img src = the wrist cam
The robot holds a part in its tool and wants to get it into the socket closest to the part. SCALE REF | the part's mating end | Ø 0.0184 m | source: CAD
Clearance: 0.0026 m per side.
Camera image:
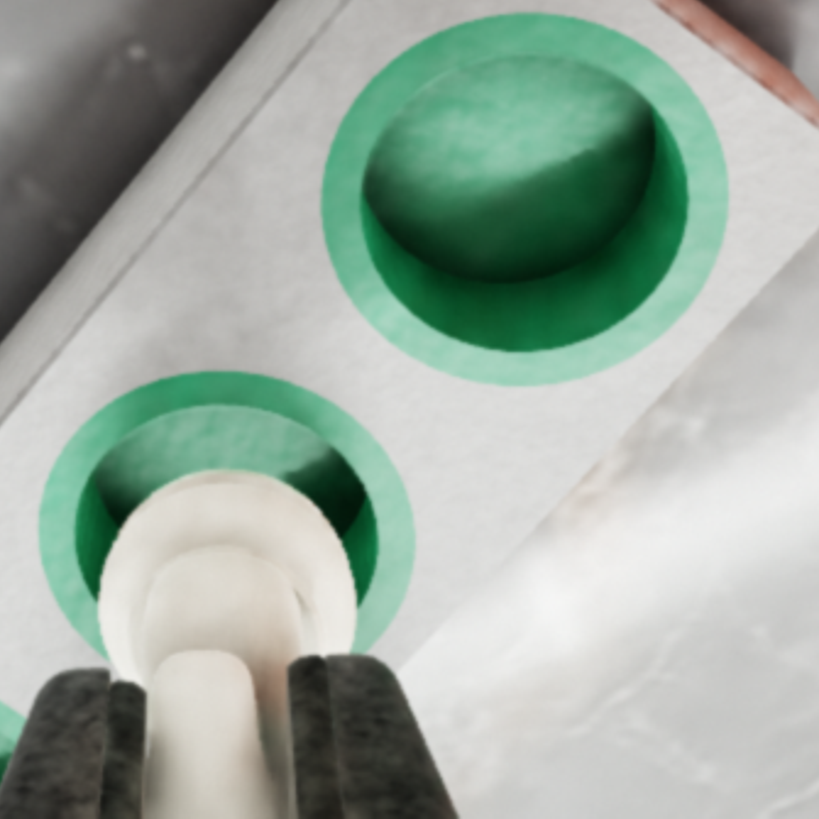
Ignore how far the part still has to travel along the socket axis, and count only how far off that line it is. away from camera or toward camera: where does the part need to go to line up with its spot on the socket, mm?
away from camera, 1.5 mm
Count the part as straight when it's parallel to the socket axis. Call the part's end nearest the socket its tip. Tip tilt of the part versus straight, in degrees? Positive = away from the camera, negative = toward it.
+4°
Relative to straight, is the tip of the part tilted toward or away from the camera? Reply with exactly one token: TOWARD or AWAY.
AWAY
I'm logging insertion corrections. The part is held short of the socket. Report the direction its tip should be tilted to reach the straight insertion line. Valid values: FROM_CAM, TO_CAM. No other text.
TO_CAM
